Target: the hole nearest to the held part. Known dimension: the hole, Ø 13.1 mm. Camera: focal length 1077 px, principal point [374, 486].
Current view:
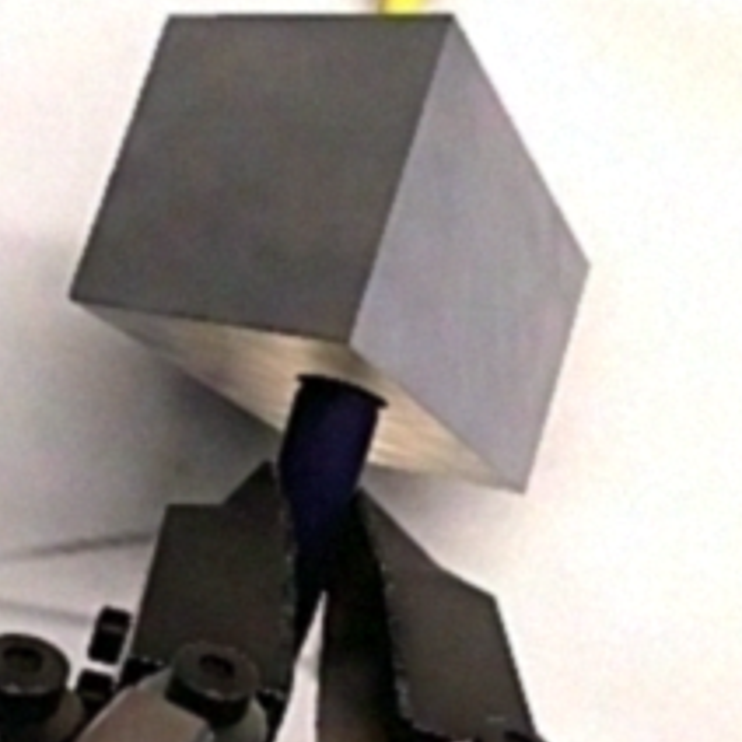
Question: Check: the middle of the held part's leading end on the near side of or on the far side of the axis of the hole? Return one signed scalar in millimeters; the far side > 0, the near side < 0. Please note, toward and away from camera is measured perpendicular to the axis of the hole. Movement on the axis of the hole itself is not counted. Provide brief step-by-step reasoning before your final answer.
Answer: Leading end at [339, 396], hole at [341, 391]
Gap along the axis ≈ 2.4 mm
Pushed straight in, it lands at [345, 379]
Its miss has a component of 12.8 px to the near side
Scale that way ≈ 1.68 px/mm
Offset = 12.8 / 1.68 = 7.6 mm
=> -7.6

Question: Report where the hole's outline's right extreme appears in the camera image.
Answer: [388, 406]

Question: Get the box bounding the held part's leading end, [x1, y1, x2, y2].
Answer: [298, 380, 381, 411]

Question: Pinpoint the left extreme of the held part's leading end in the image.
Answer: [298, 383]

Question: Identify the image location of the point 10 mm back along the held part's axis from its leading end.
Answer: [317, 470]

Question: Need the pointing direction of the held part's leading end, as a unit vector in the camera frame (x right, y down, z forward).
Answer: [0.28, -0.95, 0.13]

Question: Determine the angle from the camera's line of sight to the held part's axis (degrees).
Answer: 78

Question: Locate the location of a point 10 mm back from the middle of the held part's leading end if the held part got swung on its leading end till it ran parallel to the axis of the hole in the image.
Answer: [316, 470]
